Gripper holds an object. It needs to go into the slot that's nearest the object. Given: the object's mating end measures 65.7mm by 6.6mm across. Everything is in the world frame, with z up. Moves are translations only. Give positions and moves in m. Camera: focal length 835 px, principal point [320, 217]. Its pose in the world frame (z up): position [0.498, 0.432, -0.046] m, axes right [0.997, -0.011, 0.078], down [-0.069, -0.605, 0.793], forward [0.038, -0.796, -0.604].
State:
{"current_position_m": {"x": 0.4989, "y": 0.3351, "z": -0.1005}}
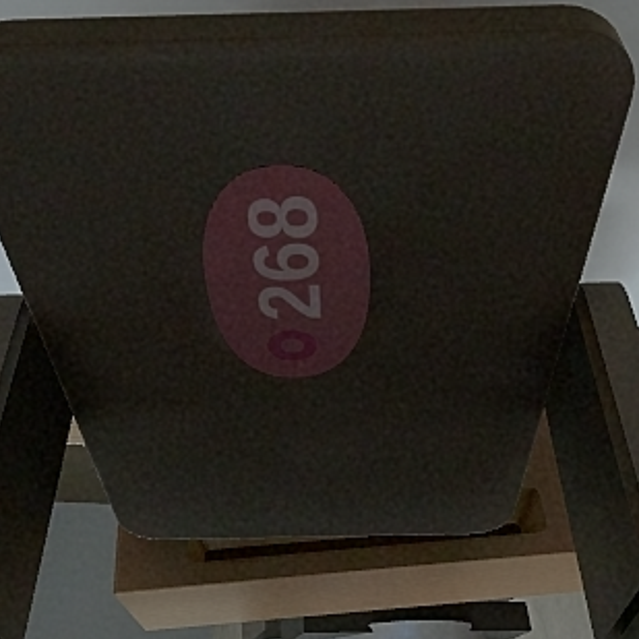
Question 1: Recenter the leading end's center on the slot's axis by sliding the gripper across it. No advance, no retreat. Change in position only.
{"x": 0.0093, "y": 0.0001, "z": -0.0031}
